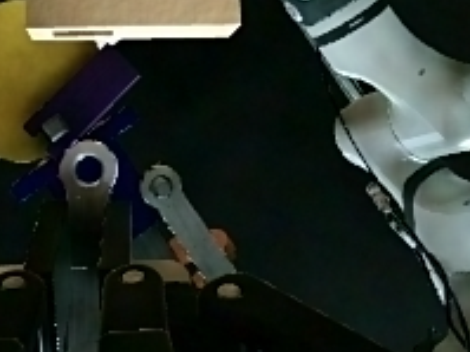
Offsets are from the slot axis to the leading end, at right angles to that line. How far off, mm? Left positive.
-2 mm
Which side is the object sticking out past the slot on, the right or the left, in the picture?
right
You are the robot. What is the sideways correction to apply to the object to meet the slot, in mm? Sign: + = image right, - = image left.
-2 mm
